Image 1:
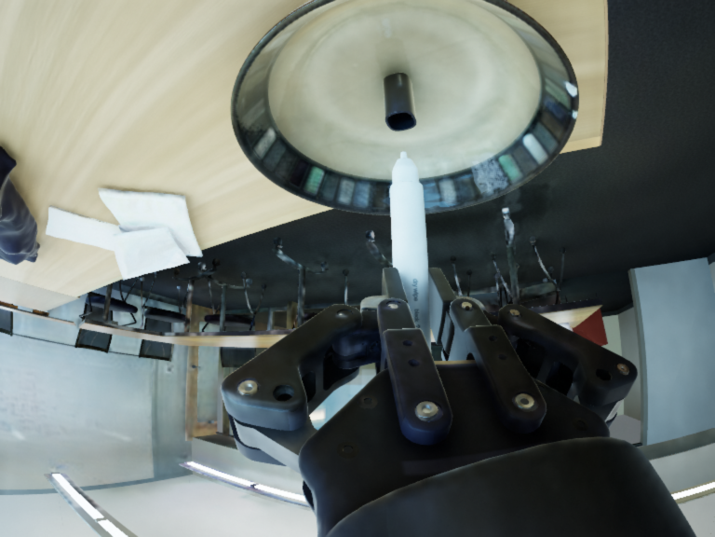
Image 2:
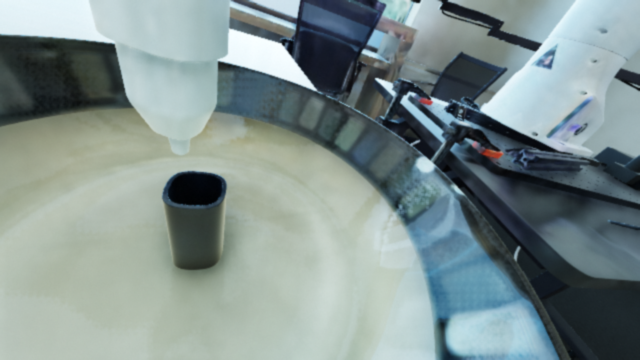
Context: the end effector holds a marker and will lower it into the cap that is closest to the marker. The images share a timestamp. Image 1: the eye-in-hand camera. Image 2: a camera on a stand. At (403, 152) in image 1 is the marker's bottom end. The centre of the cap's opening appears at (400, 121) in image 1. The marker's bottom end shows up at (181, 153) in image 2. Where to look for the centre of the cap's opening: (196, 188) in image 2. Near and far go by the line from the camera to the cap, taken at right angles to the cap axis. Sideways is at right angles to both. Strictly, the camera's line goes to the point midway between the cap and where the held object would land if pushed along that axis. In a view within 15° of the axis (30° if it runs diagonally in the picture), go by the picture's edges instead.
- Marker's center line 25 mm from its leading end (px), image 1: (406, 189)
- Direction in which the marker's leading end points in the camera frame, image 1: [0.00, -0.96, 0.28]
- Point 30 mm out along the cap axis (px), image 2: (193, 99)
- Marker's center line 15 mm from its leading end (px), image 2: (175, 95)
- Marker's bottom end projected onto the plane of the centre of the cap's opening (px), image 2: (184, 203)
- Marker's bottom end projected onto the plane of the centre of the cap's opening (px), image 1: (401, 128)
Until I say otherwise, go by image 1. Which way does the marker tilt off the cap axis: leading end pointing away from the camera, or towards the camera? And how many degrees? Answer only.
Towards, 1°
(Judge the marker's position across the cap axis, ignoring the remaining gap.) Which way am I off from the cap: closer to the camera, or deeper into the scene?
Deeper into the scene.
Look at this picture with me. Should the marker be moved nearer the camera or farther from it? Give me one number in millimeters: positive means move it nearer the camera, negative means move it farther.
+7.0 mm
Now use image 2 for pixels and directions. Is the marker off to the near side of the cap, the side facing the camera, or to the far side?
near
